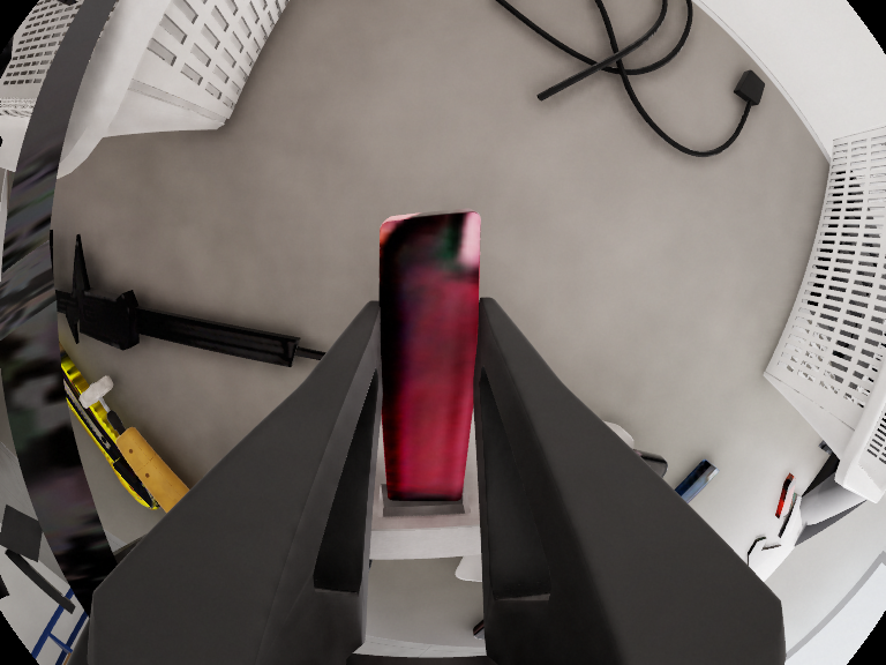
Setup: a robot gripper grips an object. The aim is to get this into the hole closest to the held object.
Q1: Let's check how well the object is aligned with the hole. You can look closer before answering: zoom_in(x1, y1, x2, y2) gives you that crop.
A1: zoom_in(240, 220, 600, 580)
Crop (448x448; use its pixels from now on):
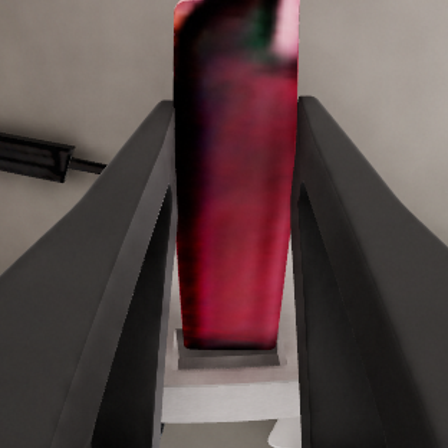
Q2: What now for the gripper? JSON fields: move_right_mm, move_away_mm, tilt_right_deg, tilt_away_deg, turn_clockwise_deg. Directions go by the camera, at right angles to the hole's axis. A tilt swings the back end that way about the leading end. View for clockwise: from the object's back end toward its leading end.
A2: {"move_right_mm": -0.5, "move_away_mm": -0.2, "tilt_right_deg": -1, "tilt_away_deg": 6, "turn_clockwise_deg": -3}
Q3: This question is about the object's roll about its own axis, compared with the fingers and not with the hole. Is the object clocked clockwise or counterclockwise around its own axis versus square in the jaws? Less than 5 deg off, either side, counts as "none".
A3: none
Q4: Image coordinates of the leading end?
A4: [229, 337]
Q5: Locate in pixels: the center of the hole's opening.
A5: [228, 347]
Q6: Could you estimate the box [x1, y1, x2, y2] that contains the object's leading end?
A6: [184, 322, 275, 351]
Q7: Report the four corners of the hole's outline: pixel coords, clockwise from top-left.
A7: [174, 328], [279, 324], [287, 364], [171, 369]
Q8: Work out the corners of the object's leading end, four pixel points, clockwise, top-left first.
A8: [187, 322], [272, 323], [275, 351], [184, 351]
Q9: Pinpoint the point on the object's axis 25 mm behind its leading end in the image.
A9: [229, 262]
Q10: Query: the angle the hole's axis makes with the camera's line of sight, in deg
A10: 46
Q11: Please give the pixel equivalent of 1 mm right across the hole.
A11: 3.9
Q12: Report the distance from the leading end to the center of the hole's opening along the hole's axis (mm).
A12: 3.3
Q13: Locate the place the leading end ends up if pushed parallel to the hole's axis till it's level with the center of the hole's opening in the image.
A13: [230, 346]
